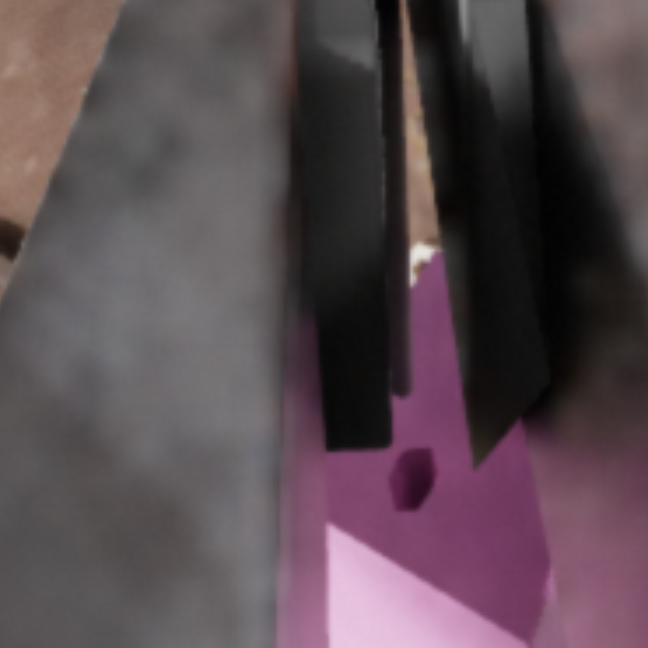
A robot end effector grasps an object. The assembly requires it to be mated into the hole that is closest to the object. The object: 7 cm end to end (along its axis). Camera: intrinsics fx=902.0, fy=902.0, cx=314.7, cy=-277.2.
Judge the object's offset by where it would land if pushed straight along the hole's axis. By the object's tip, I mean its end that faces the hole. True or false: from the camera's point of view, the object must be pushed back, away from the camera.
True
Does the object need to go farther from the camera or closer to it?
Farther from the camera, by 1.6 mm.
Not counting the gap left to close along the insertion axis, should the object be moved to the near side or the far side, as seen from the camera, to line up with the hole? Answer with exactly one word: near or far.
far
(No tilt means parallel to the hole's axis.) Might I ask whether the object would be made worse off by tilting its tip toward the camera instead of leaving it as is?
No
